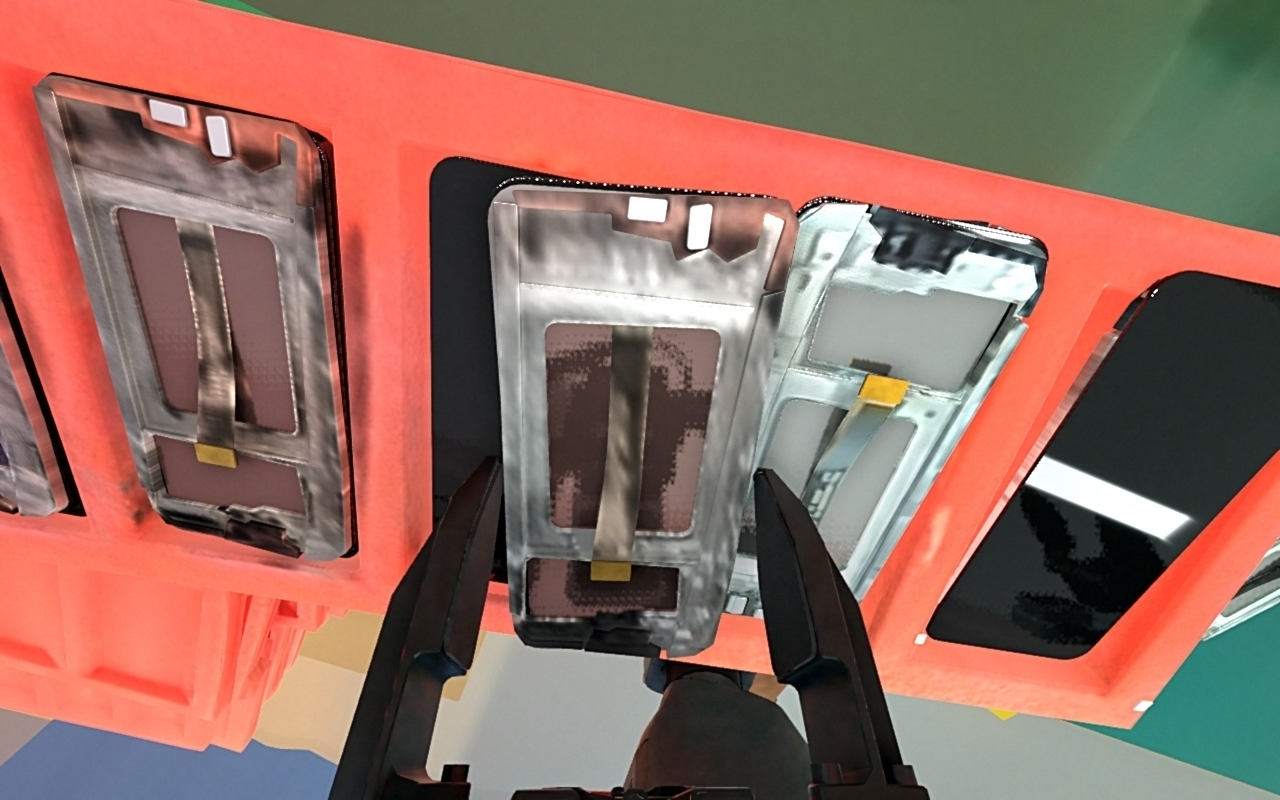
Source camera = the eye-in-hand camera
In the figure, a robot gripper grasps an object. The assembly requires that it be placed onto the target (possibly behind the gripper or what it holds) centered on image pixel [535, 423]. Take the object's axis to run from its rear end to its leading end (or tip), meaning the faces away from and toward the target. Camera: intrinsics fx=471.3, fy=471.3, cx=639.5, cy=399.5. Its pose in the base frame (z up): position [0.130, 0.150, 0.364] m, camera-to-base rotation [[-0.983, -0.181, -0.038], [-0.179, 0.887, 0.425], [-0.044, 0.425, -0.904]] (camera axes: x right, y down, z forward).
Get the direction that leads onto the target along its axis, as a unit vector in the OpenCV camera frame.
[0.04, -0.42, 0.90]

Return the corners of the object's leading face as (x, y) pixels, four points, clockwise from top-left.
(484, 172), (807, 198), (710, 645), (515, 641)

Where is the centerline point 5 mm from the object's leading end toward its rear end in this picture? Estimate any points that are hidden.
(627, 481)

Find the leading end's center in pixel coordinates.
(627, 471)

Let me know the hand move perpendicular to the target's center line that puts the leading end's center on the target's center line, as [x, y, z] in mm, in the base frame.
[33.7, 2.9, 0.0]

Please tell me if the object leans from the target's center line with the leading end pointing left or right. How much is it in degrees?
5° left

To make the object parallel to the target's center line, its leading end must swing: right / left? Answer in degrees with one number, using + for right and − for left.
5

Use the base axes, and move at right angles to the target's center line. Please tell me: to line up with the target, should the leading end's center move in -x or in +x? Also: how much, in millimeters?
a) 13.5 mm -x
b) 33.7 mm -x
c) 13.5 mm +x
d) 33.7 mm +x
d

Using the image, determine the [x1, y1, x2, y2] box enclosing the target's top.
[426, 147, 690, 601]

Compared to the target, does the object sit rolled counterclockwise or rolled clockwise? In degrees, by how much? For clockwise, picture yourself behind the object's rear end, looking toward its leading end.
6° counterclockwise

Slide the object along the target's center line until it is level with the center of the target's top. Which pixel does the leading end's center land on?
(632, 433)

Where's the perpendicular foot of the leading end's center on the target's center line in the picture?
(516, 459)
